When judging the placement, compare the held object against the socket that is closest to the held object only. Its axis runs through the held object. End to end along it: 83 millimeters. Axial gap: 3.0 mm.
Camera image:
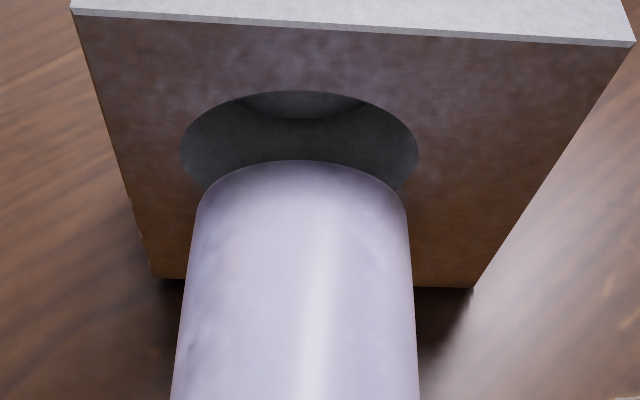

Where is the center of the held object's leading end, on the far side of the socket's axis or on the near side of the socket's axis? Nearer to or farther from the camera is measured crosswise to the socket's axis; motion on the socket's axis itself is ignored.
far side

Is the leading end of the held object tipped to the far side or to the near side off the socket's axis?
far side

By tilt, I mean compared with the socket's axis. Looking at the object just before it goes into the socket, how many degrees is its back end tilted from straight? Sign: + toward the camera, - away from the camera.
+3°

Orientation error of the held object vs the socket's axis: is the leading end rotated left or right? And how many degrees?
right, 1°
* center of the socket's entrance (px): (299, 160)
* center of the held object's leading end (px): (302, 212)
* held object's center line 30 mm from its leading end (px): (296, 385)
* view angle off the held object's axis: 55°
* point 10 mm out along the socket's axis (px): (298, 214)
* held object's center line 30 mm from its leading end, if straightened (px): (300, 388)
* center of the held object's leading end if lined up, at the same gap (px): (299, 176)
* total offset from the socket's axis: 0.0107 m
